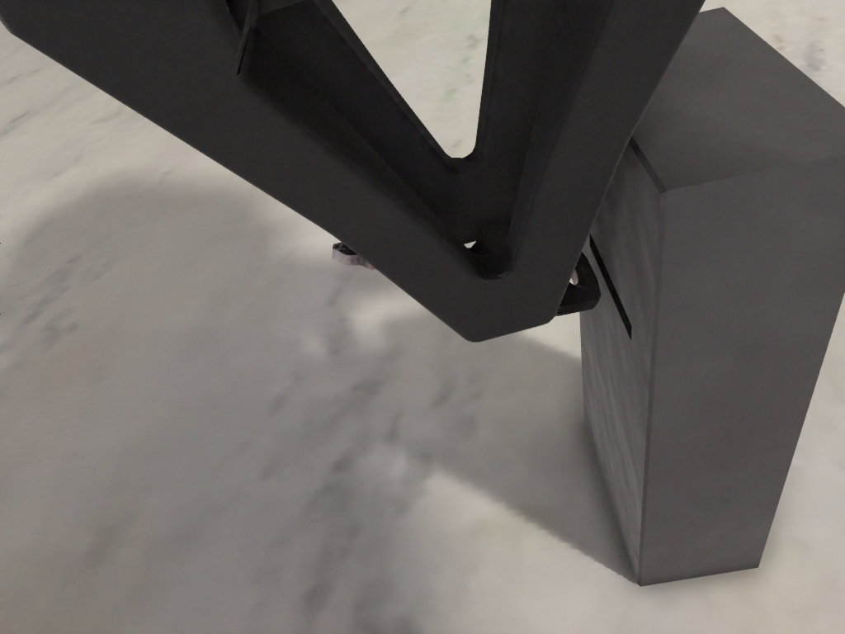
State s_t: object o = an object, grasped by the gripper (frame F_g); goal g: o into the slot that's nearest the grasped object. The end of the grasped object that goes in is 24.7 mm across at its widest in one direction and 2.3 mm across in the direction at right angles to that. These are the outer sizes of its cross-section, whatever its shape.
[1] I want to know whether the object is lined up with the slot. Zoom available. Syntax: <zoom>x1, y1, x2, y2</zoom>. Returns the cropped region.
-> <zoom>200, 60, 660, 520</zoom>
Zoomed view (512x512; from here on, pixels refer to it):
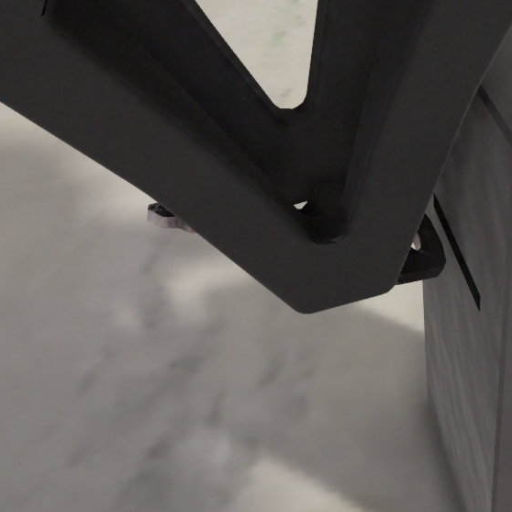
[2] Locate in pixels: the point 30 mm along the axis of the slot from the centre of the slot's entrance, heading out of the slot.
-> (267, 283)
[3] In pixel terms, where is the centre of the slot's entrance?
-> (454, 247)
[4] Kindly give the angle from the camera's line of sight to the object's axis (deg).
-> 66°
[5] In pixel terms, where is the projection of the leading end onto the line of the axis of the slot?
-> (439, 250)
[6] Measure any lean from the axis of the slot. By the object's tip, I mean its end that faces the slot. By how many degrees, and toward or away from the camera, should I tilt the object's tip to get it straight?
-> 15 degrees, toward the camera.
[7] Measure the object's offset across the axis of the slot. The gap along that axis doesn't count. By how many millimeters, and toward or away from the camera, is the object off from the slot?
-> 1.7 mm away from the camera.
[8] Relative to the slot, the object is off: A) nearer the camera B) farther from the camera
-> B
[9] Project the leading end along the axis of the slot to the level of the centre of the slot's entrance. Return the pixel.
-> (450, 234)
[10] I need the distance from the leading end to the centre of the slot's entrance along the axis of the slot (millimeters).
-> 2.4 mm
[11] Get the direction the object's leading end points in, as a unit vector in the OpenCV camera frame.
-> [0.98, 0.07, 0.18]
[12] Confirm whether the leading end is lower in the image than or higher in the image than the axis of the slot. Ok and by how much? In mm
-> higher, 2.1 mm
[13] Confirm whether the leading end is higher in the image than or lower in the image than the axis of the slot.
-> higher
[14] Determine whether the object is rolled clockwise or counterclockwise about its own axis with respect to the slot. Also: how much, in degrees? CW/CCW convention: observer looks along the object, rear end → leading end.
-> 0°
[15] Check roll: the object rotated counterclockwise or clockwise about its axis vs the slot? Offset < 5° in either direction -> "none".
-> none
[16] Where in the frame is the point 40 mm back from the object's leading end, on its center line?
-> (186, 214)
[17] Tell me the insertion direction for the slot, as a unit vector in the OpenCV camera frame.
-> [0.98, -0.19, -0.07]
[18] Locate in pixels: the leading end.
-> (435, 237)
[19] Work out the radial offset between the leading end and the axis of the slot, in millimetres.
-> 2.7 mm
